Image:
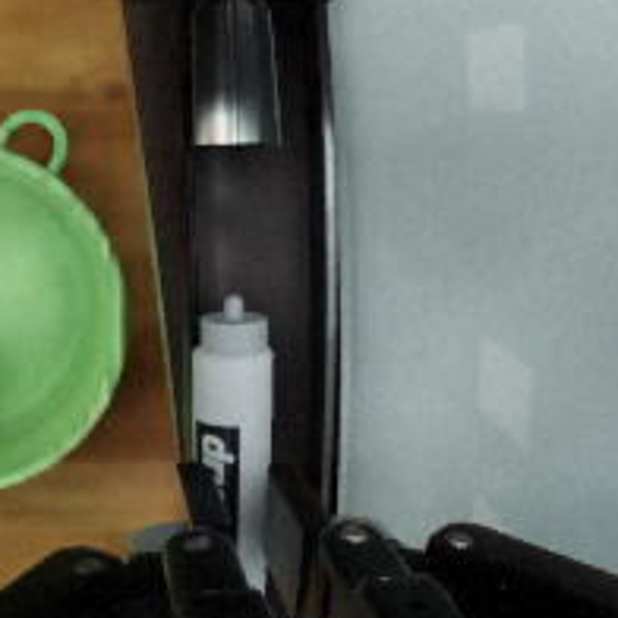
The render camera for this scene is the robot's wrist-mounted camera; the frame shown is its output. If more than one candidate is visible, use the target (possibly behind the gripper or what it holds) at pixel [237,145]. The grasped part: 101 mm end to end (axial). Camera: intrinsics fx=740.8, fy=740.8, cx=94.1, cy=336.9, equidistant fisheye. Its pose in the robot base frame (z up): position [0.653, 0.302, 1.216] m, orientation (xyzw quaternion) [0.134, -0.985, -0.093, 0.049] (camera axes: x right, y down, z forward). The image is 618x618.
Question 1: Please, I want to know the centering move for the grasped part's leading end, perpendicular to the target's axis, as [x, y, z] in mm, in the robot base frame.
[-1.5, -0.5, -0.1]

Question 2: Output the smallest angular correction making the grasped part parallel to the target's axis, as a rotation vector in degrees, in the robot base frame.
[0, 0, 0]

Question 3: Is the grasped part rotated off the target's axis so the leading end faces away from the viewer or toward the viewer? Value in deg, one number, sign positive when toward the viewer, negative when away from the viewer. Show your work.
If it were straight, the grasped part would be seen about 99° from end-on
It's seen about 99° from end-on
Its rear end leans 99 - 99 = 0°
So: 0

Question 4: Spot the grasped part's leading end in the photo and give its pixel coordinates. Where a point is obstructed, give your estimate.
[233, 295]

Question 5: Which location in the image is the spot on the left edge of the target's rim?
[199, 145]

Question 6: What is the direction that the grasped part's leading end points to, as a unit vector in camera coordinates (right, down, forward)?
[-0.05, -0.98, -0.21]

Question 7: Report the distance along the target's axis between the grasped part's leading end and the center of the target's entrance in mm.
32.0 mm

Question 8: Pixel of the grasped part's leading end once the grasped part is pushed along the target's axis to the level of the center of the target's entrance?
[229, 145]

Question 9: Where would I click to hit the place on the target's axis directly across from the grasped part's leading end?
[240, 294]
